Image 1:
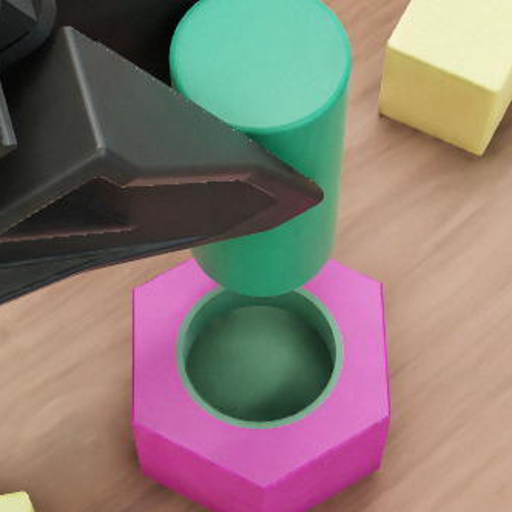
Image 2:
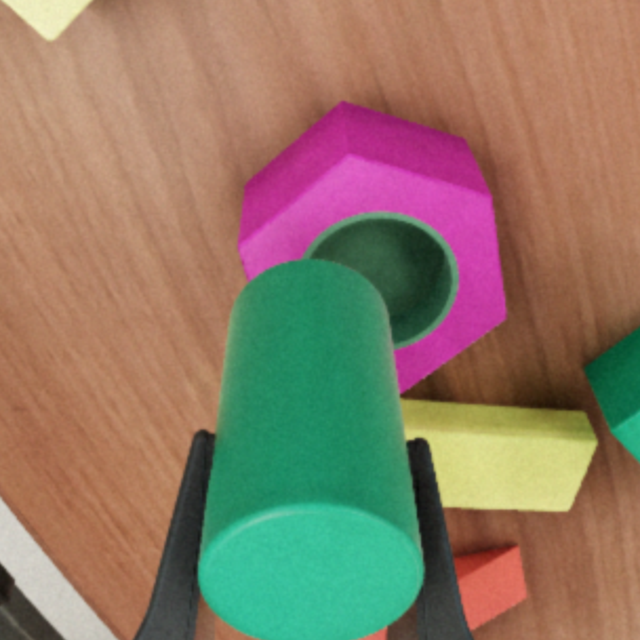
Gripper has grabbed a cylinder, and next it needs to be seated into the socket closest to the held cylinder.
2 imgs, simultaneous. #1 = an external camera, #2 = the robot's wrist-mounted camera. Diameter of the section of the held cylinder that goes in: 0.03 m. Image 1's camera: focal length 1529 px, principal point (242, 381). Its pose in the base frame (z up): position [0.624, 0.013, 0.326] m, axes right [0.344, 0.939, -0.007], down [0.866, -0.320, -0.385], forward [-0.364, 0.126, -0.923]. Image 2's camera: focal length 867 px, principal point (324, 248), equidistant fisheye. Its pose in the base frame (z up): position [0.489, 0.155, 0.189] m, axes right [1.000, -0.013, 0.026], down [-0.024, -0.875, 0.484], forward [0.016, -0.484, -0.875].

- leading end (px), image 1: (261, 231)
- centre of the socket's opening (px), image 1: (259, 351)
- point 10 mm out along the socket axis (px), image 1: (259, 331)
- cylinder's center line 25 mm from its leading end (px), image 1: (263, 166)
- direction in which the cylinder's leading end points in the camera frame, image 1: [0.00, 0.39, 0.92]
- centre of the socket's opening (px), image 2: (377, 285)
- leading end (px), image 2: (309, 326)
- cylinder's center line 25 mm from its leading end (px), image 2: (310, 411)
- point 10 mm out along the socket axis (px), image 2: (381, 311)
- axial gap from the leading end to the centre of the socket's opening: 23.5 mm
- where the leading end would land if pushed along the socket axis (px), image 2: (307, 263)
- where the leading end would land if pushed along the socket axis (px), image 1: (260, 283)
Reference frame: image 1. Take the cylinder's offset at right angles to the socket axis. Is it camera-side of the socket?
No.
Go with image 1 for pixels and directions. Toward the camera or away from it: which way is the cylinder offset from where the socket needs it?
Away
